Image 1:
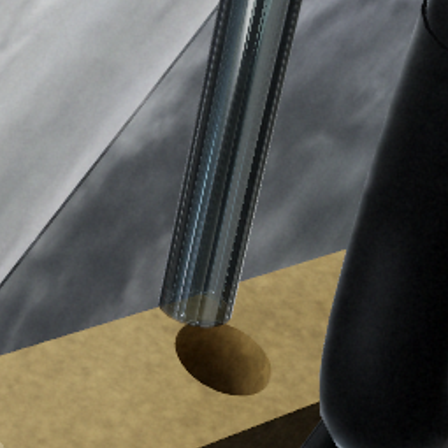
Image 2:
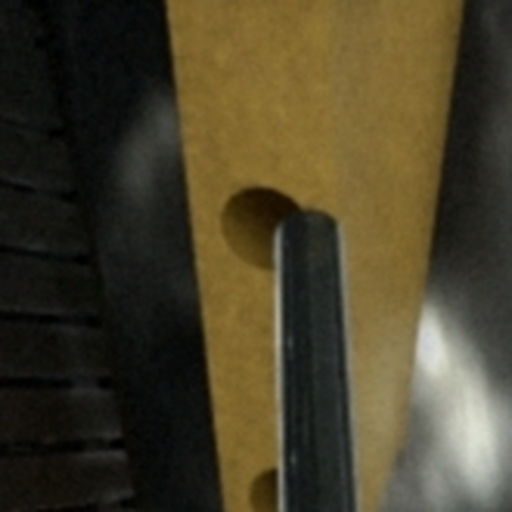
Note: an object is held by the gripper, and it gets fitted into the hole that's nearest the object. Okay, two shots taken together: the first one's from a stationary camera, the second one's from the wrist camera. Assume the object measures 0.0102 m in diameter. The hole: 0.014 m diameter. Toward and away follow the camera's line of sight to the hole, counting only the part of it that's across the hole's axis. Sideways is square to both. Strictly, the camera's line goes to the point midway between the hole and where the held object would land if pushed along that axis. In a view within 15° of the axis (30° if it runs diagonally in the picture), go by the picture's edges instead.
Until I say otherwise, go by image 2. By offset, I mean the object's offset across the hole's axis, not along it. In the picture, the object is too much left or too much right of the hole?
Too much right
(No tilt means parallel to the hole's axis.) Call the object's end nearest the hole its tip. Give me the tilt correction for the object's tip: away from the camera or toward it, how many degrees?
Toward the camera, 7°
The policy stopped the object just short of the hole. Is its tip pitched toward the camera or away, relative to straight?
Its tip is pitched away from the camera.
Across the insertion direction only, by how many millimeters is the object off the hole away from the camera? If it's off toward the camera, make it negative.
-3.5 mm
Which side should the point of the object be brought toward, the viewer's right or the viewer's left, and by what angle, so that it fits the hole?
The viewer's right, 13°
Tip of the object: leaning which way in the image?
Left
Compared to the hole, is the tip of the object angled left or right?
Left.
